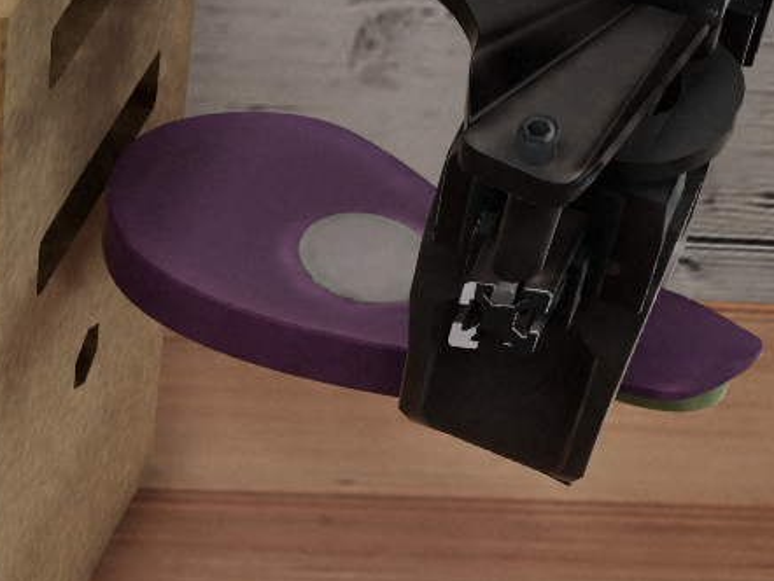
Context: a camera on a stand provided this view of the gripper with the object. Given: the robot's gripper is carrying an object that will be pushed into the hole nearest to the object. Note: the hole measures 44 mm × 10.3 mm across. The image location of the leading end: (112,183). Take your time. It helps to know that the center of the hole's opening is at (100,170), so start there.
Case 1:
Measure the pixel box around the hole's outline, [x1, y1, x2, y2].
[35, 45, 161, 301]

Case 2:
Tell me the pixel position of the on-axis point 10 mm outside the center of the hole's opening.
(171,191)

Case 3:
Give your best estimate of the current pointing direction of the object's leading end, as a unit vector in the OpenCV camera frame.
[-0.95, -0.30, 0.14]

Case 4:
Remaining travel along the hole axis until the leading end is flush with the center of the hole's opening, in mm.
1.6 mm

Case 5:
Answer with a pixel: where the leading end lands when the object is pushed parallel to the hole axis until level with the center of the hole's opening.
(101,180)

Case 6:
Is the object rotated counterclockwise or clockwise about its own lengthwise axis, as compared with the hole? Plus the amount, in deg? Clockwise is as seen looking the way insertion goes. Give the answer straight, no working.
2 degrees clockwise

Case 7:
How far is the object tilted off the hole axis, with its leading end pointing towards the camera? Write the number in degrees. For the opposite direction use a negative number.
1

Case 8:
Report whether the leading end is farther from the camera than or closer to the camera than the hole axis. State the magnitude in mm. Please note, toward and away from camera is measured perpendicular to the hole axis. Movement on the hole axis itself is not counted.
2.0 mm farther
